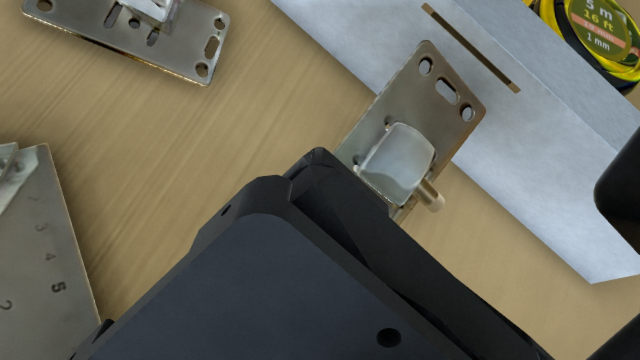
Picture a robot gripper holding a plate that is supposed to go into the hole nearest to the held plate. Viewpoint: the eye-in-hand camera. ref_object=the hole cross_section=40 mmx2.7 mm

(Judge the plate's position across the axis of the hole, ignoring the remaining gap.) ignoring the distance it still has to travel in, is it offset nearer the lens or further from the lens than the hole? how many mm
nearer the lens, 7 mm
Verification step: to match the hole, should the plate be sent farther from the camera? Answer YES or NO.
YES
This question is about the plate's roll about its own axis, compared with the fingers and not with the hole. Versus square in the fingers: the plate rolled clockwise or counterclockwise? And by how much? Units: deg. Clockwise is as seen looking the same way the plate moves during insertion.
12° clockwise
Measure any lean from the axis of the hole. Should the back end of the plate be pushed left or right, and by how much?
Right, 4°
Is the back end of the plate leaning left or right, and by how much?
Left, 4°
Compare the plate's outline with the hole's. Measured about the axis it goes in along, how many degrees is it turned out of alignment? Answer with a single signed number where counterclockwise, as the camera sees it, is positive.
-22 degrees
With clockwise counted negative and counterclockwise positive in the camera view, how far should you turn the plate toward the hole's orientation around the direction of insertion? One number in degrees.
+22°
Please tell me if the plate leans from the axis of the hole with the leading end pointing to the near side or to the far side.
Near side
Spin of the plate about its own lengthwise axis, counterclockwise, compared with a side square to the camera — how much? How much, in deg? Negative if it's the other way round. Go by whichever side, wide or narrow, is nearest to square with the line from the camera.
-33
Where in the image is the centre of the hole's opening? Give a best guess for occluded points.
(471, 48)
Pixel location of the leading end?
(458, 74)
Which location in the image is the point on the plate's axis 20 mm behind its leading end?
(423, 118)
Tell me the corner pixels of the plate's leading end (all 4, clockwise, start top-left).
(424, 36), (427, 37), (489, 108), (486, 107)
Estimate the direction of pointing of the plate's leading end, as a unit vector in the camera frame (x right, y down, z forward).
[0.62, -0.79, 0.05]
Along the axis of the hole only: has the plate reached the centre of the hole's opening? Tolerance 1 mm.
No
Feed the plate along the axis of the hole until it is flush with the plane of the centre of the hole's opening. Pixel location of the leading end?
(482, 38)
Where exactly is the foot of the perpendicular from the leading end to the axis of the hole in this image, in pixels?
(447, 84)
